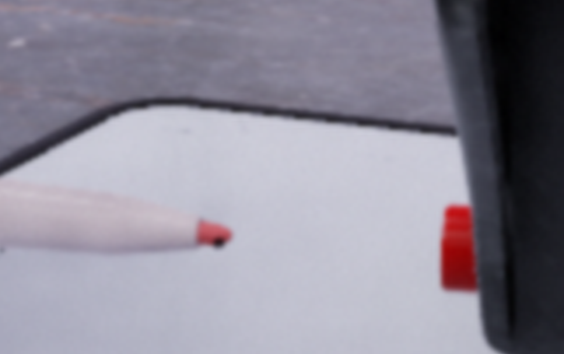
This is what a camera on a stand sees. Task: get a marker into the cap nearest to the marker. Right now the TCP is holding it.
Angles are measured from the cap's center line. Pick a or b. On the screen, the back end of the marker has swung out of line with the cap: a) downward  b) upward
b
